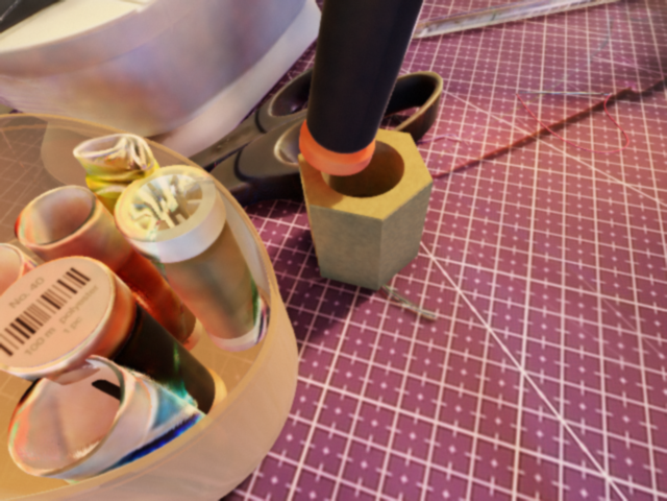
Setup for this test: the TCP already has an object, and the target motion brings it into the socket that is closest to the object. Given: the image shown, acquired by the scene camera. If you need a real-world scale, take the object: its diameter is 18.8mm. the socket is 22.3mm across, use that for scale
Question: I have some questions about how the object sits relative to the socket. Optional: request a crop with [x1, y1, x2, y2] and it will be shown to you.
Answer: [130, 0, 480, 350]
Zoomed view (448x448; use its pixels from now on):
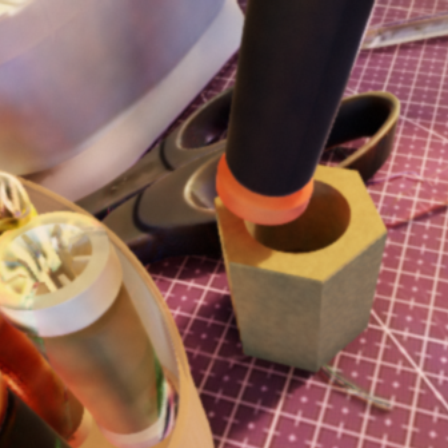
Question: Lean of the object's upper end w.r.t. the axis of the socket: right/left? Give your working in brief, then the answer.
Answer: Lower end at [262, 189]
30 mm back along its center line: [300, 42]
If it were straight, that would be at [251, 33]
The difference has a component of 48.5 px right
At about 6.72 px/mm, that's 48.5 / 6.72 = 7.2 mm
Its upper end leans asin(7.2 / 30) = 14° that way, so its lower end points left
Answer: Right
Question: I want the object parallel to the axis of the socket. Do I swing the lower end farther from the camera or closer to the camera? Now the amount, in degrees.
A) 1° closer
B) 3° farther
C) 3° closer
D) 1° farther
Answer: C
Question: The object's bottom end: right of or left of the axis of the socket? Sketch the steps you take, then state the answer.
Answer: Lower end at [262, 189], socket at [297, 213]
Gap along the axis ≈ 6.7 mm
Pushed straight in, it lands at [264, 214]
Its miss has a component of 32.7 px left
Scale that way ≈ 4.78 px/mm
Offset = 32.7 / 4.78 = 6.8 mm
Answer: Left
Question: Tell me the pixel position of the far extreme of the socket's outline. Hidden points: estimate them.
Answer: [294, 177]
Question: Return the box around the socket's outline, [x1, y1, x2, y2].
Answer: [244, 177, 350, 253]
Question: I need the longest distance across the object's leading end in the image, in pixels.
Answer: 94
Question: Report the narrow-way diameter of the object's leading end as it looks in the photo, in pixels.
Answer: 67
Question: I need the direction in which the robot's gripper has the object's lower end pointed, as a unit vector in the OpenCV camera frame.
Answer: [-0.18, 0.51, 0.84]
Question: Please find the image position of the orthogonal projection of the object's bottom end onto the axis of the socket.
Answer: [297, 188]
